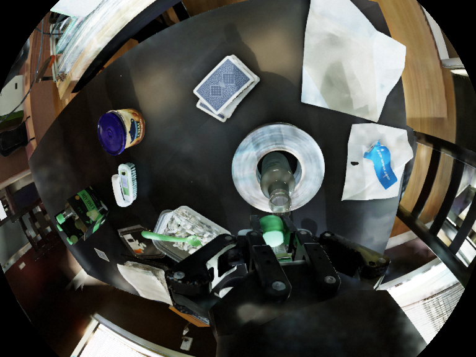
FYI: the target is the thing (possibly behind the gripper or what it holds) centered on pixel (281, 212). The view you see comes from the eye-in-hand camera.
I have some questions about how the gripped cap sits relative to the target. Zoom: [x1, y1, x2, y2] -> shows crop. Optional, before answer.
[200, 180, 300, 280]
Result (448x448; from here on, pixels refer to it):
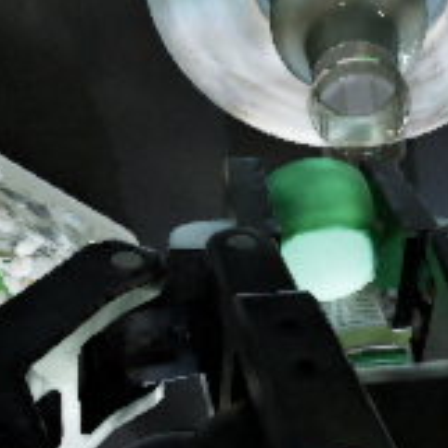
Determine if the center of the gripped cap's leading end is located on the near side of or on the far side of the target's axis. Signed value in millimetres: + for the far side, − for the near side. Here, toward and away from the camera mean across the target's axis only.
+4
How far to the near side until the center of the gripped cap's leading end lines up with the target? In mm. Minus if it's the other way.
+4
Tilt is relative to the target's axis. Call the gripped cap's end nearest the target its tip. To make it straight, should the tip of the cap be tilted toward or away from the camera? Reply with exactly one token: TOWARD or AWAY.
AWAY
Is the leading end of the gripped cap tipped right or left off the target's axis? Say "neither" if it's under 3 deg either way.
Left
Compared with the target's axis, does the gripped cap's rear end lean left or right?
Right
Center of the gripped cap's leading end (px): (311, 201)
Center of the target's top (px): (363, 145)
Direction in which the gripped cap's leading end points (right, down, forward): [0.01, -0.48, 0.88]
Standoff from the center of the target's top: 15 mm
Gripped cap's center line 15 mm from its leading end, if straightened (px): (310, 246)
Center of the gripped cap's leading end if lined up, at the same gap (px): (367, 184)
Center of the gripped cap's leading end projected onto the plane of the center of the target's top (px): (311, 161)
